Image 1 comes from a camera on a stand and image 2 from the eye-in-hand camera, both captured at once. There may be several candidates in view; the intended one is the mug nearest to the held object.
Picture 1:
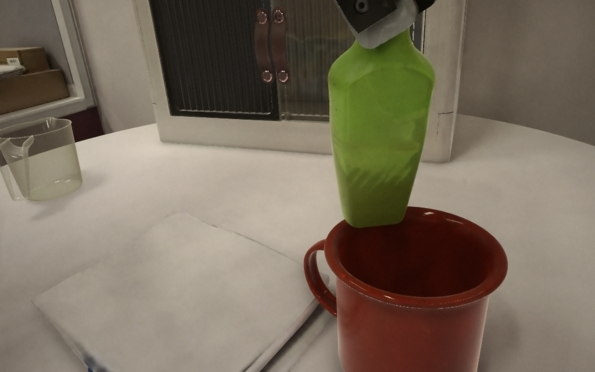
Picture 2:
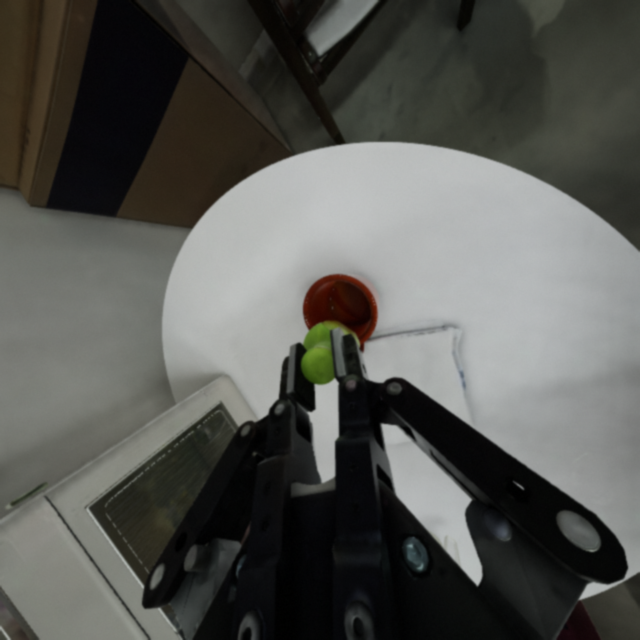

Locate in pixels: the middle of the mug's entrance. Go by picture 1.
(411, 244)
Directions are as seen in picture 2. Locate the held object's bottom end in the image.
(341, 335)
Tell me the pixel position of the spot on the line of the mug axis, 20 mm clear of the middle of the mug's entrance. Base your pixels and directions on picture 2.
(331, 318)
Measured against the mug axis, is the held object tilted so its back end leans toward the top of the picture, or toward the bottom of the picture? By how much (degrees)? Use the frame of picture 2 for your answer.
Up, 12.6 degrees
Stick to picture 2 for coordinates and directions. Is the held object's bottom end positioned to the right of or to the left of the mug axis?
Right
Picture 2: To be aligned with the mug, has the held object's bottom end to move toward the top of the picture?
Yes
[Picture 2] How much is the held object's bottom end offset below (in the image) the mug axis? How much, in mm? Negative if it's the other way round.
19.6
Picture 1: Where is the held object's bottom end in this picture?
(372, 211)
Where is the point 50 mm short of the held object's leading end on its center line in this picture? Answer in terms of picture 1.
(377, 131)
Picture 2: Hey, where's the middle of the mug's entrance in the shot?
(337, 314)
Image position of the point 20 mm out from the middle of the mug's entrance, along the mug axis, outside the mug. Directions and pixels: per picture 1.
(413, 210)
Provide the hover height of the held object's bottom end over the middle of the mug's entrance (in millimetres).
14.8 mm
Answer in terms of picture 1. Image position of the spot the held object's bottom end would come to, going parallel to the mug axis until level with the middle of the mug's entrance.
(372, 235)
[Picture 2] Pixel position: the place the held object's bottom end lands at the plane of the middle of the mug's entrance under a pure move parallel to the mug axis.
(344, 330)
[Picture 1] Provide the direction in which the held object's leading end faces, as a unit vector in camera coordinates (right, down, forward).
[0.07, 0.77, 0.64]
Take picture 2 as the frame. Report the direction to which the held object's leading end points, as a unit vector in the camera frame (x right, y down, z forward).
[0.21, -0.07, 0.98]
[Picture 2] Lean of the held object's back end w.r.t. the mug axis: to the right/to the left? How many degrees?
Right, 9.0 degrees
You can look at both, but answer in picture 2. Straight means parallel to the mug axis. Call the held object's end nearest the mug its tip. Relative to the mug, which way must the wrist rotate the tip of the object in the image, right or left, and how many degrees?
Right, 9.0 degrees
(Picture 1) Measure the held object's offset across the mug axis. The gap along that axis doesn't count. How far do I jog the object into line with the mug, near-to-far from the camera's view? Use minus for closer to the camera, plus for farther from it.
-6.8 mm
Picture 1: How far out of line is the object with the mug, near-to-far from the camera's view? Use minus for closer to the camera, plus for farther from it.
+6.8 mm
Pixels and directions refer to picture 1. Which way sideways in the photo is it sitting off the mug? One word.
left
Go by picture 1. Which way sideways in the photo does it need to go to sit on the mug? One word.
right
